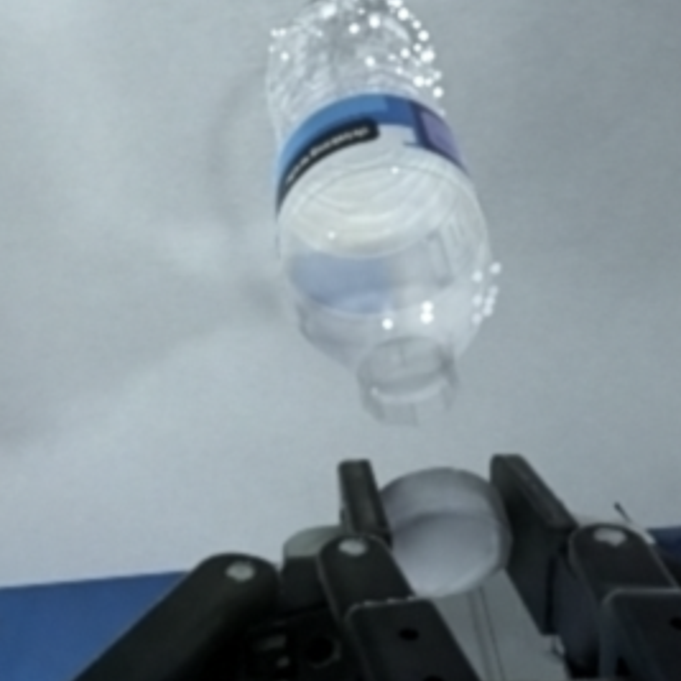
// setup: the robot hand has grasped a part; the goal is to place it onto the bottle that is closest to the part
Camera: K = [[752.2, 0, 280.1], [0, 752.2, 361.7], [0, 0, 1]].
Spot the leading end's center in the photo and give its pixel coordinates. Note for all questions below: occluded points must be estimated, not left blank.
(432,511)

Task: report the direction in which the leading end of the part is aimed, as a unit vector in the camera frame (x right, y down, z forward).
[-0.02, -0.63, 0.78]

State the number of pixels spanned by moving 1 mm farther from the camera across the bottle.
2.7

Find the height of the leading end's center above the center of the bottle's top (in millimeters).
31.3 mm

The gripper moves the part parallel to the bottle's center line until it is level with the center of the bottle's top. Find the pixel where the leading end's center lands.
(411,404)

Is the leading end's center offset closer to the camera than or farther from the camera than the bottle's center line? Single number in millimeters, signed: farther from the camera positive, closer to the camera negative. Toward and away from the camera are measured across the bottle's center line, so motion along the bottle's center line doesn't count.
2.6

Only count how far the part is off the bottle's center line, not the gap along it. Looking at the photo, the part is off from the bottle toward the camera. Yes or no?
No

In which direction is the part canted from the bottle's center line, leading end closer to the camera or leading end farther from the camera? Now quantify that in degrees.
farther, 6°

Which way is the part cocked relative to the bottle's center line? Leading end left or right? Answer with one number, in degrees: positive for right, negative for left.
-1
